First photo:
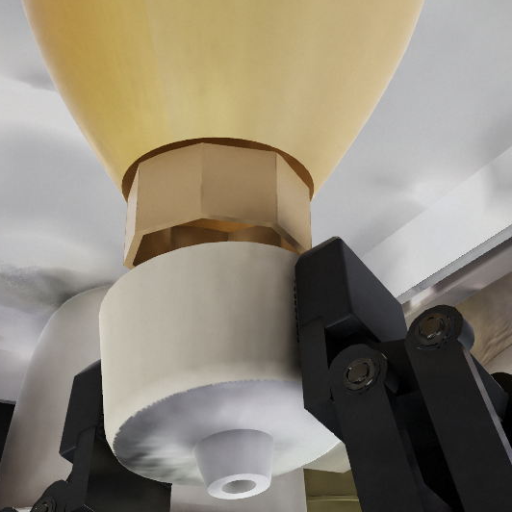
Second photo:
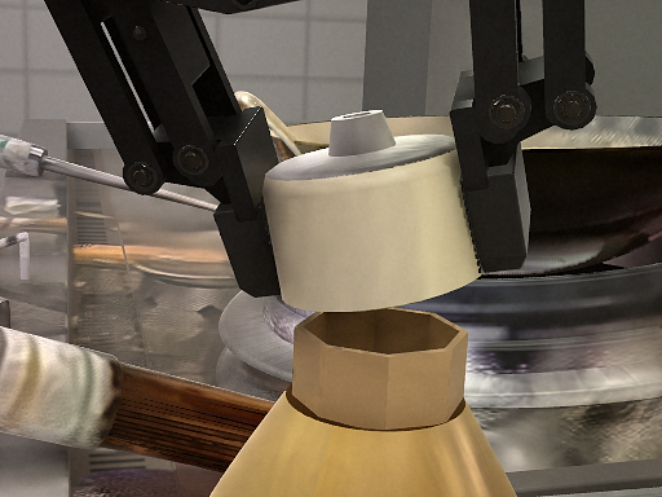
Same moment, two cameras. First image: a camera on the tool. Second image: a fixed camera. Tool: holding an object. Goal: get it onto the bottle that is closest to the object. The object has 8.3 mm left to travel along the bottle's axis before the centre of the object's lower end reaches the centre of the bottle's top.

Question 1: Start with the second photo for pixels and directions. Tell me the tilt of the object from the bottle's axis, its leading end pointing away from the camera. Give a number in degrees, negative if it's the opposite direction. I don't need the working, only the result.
1

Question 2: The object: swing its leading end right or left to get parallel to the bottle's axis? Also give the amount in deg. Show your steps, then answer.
Leading end at (384, 285)
30 mm back along its center line: (357, 119)
If it were straight, that would be at (394, 117)
The difference has a component of 36.3 px left
At about 5.79 px/mm, that's 36.3 / 5.79 = 6.3 mm
Its tail end leans asin(6.3 / 30) = 12° that way, so its leading end points right
So: Left, 12 degrees
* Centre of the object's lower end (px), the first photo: (213, 305)
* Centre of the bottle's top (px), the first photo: (216, 260)
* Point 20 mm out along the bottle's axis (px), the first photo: (214, 374)
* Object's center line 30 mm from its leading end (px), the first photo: (236, 481)
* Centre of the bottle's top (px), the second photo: (381, 328)
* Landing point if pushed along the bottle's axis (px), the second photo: (382, 329)
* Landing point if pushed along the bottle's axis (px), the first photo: (214, 259)
